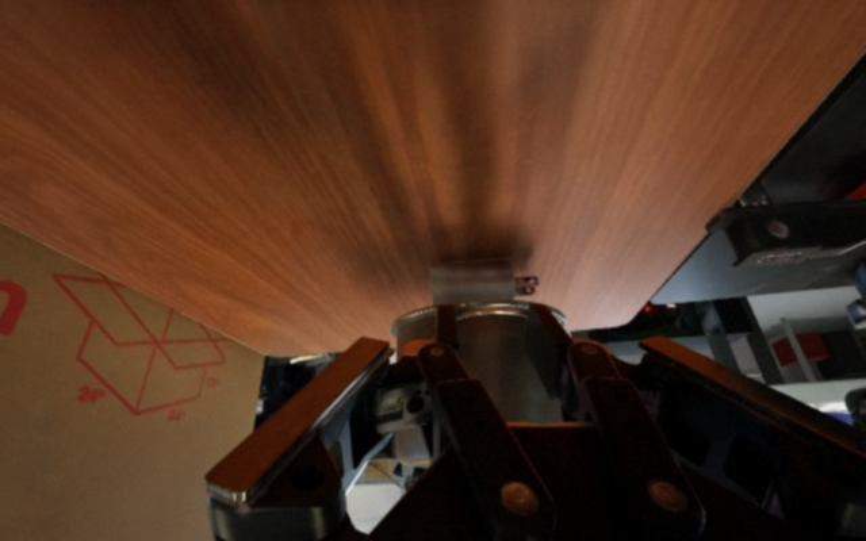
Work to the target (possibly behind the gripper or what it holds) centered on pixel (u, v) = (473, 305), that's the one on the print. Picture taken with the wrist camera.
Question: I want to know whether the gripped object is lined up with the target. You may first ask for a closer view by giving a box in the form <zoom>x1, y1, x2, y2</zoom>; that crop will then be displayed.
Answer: <zoom>350, 210, 620, 480</zoom>
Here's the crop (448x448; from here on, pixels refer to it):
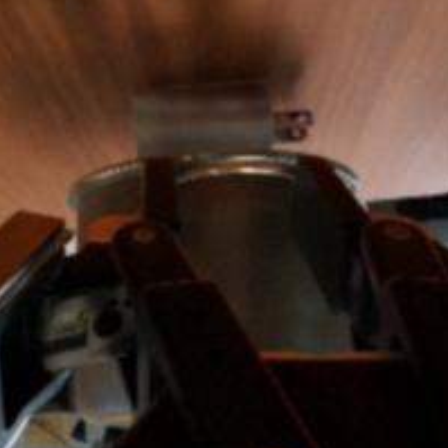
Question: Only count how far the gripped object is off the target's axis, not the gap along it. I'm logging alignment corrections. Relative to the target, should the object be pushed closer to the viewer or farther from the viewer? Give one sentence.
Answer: It should be pushed farther from the viewer.
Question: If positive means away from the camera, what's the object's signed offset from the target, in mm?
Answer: -6.1 mm
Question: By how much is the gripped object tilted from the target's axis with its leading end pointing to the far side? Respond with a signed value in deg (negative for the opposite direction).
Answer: -4
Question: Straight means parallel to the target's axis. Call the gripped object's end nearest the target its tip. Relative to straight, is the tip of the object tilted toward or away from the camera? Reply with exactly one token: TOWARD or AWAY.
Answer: TOWARD
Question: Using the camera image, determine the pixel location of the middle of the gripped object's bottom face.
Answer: (209,193)
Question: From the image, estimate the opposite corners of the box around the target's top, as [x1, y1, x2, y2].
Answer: [134, 136, 276, 177]
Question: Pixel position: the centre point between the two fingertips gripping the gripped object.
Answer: (231,189)
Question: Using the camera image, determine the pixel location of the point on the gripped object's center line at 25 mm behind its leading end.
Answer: (214,268)
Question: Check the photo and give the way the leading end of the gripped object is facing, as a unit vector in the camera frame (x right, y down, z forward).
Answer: [-0.03, -0.92, 0.39]
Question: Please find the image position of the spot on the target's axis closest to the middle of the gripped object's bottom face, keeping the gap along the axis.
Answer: (208,199)
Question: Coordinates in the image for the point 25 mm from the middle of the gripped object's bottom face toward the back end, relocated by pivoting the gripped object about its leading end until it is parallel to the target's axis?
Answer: (217,266)
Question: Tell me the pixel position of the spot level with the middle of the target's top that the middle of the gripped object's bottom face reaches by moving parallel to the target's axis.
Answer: (205,151)
